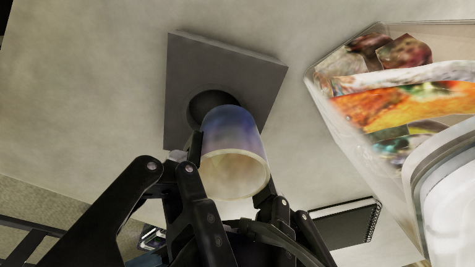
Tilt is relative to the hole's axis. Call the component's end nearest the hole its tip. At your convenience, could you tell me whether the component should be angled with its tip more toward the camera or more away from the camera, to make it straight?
Away
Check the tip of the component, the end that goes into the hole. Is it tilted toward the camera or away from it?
Toward the camera
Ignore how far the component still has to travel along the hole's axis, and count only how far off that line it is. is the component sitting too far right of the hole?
yes
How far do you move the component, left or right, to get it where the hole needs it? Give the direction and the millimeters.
14.4 mm left
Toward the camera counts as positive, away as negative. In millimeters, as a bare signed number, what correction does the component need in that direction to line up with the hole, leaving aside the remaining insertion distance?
6.7
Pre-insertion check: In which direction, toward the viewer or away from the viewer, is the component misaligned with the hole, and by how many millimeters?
Away from the viewer, 6.7 mm
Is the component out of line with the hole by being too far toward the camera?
No
